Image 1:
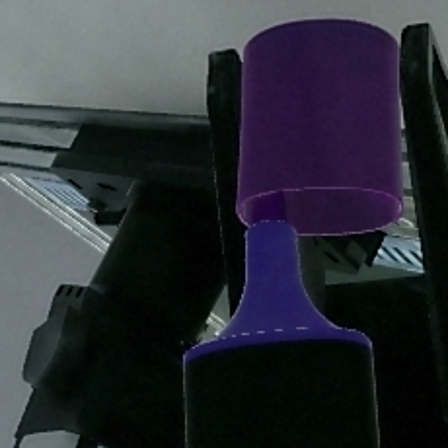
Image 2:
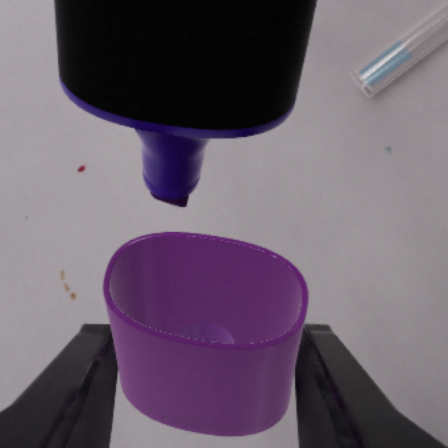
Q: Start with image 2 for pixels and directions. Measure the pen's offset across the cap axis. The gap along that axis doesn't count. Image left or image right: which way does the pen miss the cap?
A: Image left
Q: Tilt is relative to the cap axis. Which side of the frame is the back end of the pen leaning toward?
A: Right
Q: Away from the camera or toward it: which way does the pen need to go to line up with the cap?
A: toward
